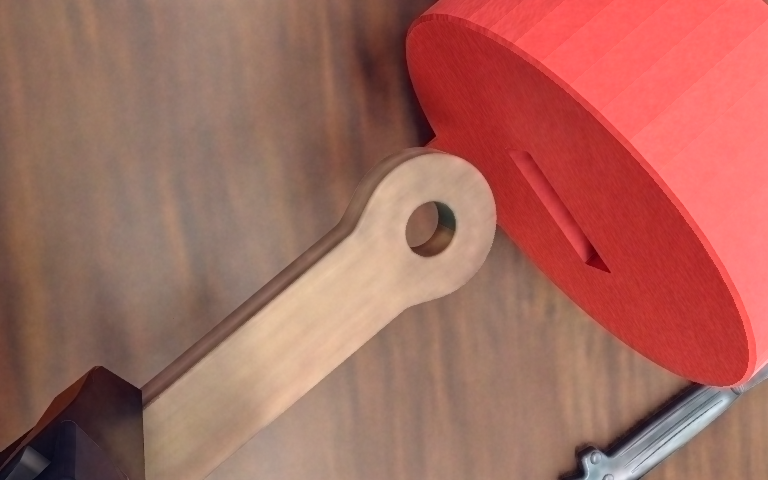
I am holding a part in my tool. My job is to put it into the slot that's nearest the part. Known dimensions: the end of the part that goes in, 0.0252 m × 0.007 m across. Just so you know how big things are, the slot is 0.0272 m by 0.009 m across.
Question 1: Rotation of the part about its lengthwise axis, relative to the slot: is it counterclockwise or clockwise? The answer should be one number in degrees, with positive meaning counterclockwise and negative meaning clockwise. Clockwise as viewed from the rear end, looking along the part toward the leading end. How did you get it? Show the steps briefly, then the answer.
Across its leading end, its midline runs from [461, 150] to [493, 204]
Matched to the slot, that would run from [458, 150] to [495, 204]
So it's rolled about 8° clockwise
Answer: -8

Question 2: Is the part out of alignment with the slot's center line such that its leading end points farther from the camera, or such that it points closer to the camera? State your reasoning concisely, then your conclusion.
If it were straight, the part would be seen about 76° from end-on
It's seen about 72° from end-on
Its rear end leans 76 - 72 = 4° closer to the camera, so its leading end points farther from the camera
Answer: Farther

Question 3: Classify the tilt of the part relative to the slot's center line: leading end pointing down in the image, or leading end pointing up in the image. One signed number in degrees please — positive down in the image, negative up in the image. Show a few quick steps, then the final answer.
Leading end at [477, 177]
50 mm back along its center line: [248, 369]
If it were straight, that would be at [252, 371]
The difference has a component of 2.8 px up in the image
At about 6.15 px/mm, that's 2.8 / 6.15 = 0.5 mm
Its rear end leans asin(0.5 / 50) = 1° that way, so its leading end points down in the image
Answer: 1
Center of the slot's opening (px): [558, 210]
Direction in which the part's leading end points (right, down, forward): [0.76, -0.63, 0.18]
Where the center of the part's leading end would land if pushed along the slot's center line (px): [506, 152]
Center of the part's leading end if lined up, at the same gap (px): [529, 236]
